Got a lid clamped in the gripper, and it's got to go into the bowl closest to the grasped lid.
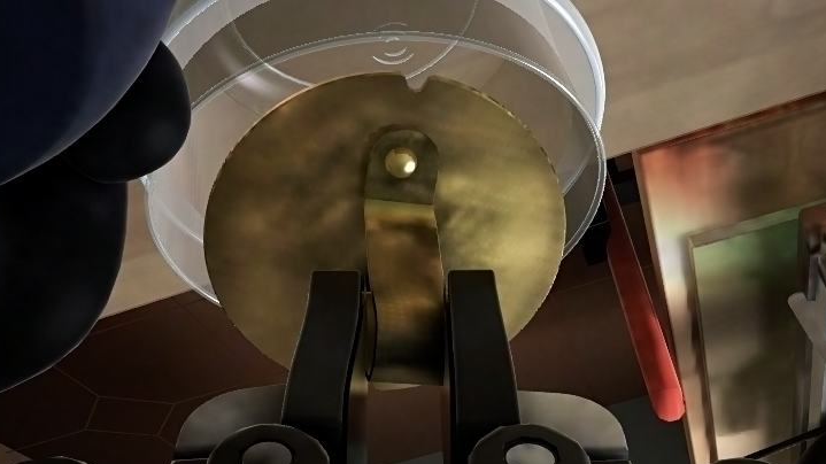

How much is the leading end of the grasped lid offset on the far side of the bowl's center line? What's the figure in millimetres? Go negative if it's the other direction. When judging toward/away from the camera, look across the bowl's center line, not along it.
-13.6
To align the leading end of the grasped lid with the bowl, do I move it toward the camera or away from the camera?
Away
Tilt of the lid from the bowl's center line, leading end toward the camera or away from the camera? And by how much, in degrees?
24 deg away
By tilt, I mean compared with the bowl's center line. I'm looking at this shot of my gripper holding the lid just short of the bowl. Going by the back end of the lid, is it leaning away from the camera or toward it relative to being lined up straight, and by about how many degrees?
Toward the camera, 24°
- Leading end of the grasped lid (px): (388, 242)
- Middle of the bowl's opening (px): (382, 214)
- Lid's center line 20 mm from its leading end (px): (400, 307)
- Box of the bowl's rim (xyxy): [153, 40, 599, 332]
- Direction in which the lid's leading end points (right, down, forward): [-0.13, -0.48, 0.87]
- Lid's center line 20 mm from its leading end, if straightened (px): (402, 345)
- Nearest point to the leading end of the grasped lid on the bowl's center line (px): (391, 288)
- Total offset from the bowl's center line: 13.6 mm
